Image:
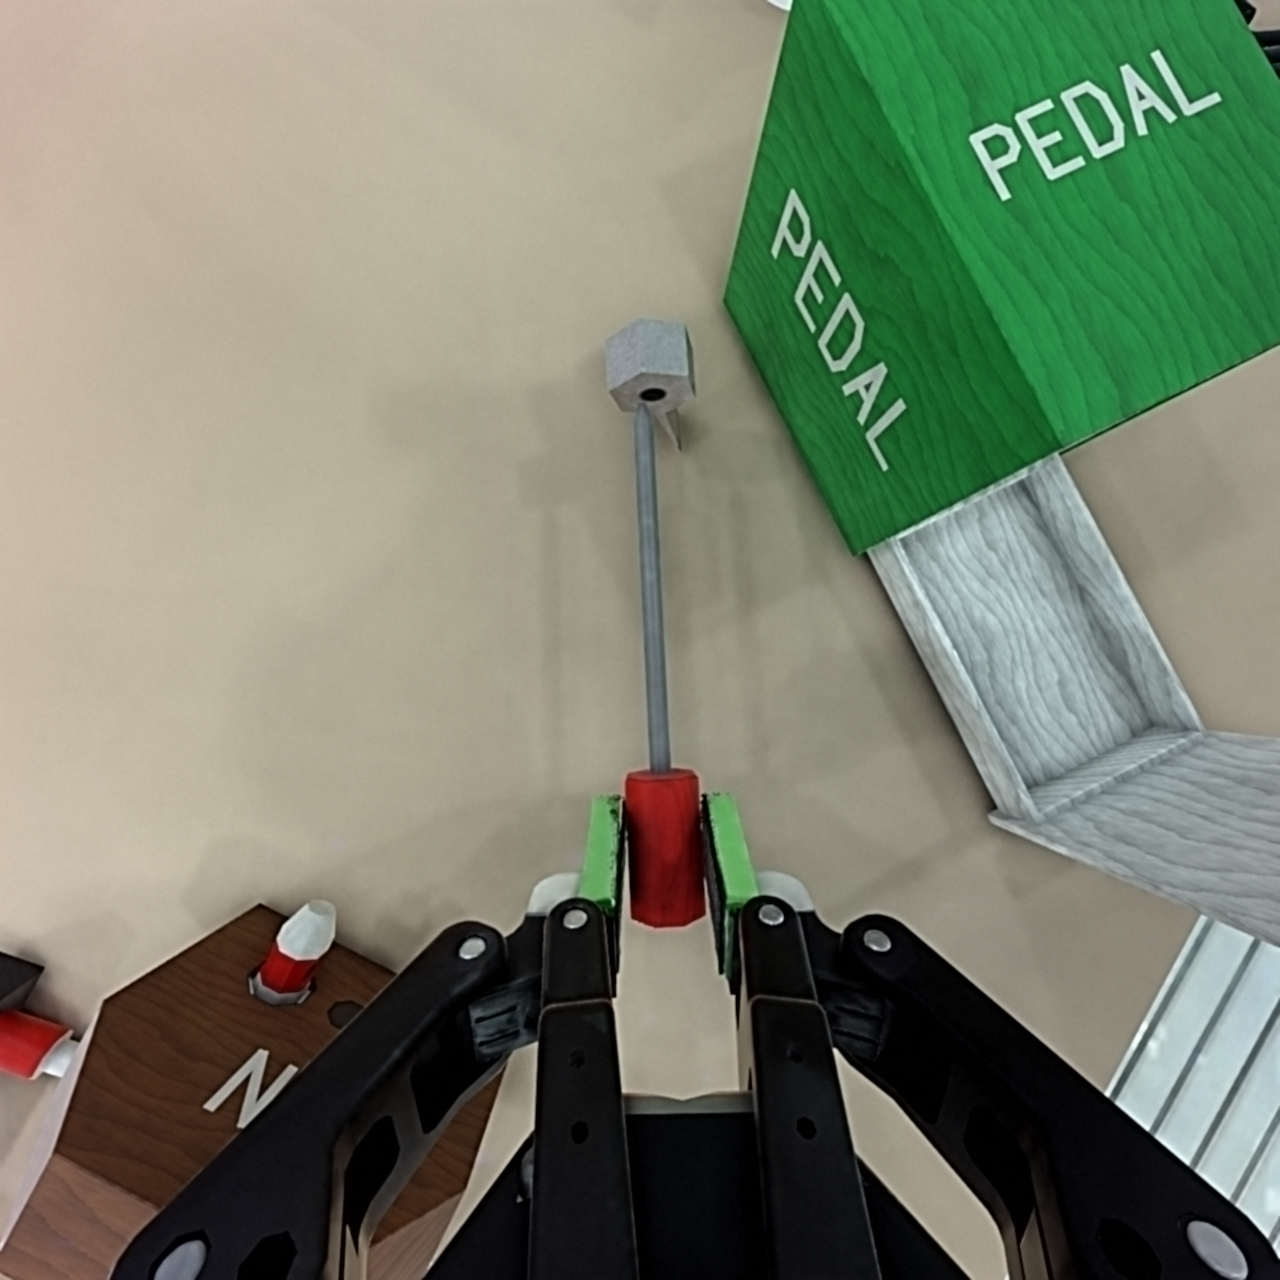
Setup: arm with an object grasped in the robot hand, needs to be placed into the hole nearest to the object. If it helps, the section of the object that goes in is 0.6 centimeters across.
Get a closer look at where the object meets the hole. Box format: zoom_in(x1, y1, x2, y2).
zoom_in(530, 320, 710, 500)
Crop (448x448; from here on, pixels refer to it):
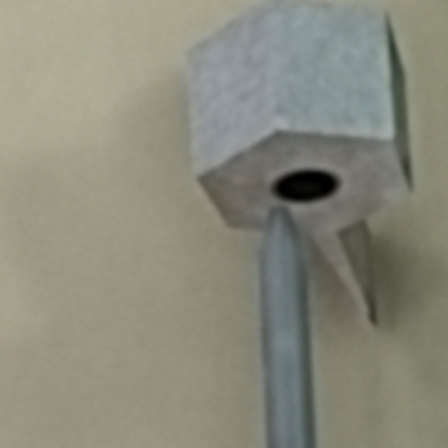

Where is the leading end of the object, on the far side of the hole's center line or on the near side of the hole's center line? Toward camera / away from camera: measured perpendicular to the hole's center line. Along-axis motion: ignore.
Near side

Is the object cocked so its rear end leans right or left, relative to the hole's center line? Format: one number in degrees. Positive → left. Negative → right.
1

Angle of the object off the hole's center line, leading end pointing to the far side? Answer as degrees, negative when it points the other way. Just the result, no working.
2

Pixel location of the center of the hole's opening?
(306,186)

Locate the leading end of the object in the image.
(278,207)

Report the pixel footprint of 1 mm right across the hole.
8.4

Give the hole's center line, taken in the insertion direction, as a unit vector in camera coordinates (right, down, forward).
[-0.06, -1.00, 0.05]

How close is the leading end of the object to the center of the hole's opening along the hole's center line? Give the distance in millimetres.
3.3 mm

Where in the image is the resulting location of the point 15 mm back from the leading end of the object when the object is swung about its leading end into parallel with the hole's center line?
(287,332)

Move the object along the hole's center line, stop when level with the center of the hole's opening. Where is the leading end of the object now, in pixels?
(277,180)
